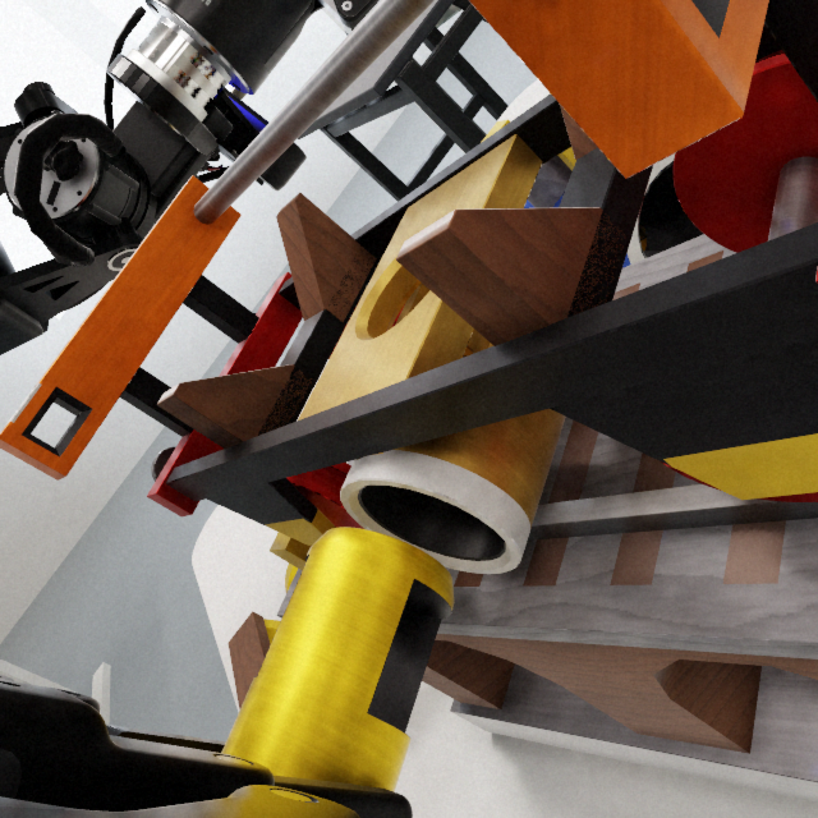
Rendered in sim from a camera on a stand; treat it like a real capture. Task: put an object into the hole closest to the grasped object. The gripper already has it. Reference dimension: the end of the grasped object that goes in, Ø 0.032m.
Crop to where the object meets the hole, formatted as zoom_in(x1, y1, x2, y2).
zoom_in(160, 318, 660, 818)
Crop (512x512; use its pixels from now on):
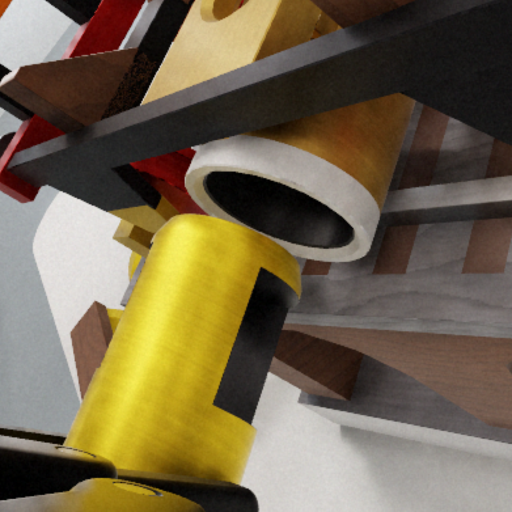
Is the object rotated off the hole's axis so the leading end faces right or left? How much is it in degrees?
left, 1 degree
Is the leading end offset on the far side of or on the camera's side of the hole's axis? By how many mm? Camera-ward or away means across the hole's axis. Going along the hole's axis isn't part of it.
far side, 1.9 mm
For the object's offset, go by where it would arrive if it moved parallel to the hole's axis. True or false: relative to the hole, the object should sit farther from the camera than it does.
False
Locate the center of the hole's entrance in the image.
(274, 215)
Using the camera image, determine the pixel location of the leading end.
(233, 246)
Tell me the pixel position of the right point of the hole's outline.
(353, 246)
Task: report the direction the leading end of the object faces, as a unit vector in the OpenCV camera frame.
[0.33, -0.81, 0.48]
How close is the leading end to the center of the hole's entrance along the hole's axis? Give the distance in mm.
8.7 mm
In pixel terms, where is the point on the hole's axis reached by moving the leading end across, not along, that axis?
(260, 253)
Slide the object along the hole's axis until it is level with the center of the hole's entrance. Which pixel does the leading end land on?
(248, 208)
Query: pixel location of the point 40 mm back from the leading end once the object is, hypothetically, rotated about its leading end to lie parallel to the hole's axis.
(155, 447)
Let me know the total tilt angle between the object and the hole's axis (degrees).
1 degree
